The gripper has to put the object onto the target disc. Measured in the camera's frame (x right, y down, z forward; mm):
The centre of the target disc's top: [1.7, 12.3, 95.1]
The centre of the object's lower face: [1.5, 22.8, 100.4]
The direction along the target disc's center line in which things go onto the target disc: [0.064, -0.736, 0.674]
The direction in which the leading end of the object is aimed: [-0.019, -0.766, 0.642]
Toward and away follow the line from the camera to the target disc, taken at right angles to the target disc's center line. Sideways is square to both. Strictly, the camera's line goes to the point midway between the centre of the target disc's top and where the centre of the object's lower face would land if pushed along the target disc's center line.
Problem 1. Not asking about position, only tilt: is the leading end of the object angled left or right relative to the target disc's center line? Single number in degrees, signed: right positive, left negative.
-5
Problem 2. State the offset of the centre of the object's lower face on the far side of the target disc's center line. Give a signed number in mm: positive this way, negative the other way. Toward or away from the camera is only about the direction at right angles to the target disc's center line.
11
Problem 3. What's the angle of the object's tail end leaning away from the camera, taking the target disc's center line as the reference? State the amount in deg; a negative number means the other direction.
2
